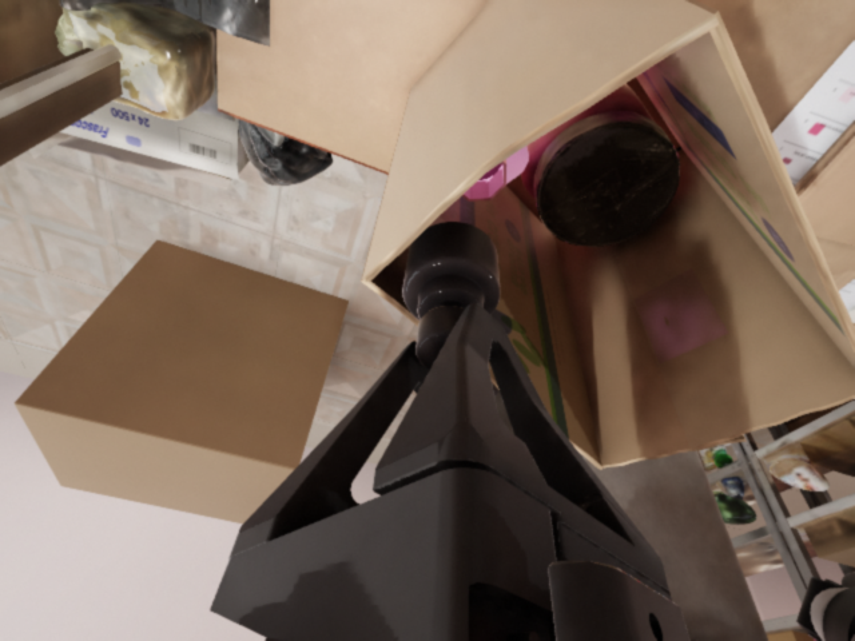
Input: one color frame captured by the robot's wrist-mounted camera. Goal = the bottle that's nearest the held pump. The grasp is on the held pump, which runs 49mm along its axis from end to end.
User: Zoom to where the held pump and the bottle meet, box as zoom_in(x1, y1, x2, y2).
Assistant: zoom_in(320, 90, 630, 400)
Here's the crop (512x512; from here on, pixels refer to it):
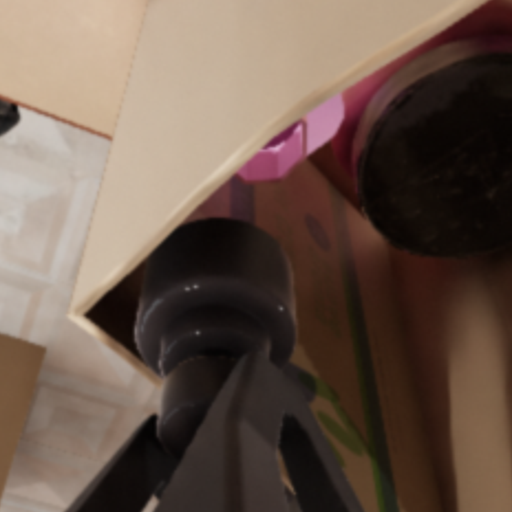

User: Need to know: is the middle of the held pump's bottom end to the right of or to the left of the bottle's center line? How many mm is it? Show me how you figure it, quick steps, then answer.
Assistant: Leading end at (217, 281), bottle at (261, 143)
Gap along the axis ≈ 72.6 mm
Pushed straight on, it lands at (227, 136)
Its miss has a component of 33.8 px left
Scale that way ≈ 3.26 px/mm
Offset = 33.8 / 3.26 = 10.4 mm
Answer: Left, 10.4 mm

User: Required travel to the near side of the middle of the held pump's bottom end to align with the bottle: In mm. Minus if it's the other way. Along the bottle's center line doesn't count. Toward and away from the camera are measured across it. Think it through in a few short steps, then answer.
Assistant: Leading end at (217, 281), bottle at (261, 143)
Gap along the axis ≈ 72.6 mm
Pushed straight on, it lands at (227, 136)
Its miss has a component of 6.3 px to the near side
Scale that way ≈ 3.04 px/mm
Offset = 6.3 / 3.04 = 2.1 mm
Answer: -2.1
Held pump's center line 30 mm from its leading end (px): (214, 368)
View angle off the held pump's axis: 37 degrees
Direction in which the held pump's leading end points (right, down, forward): [0.06, -0.71, 0.70]
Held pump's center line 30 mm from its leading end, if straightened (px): (212, 368)
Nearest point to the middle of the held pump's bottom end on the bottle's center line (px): (261, 289)
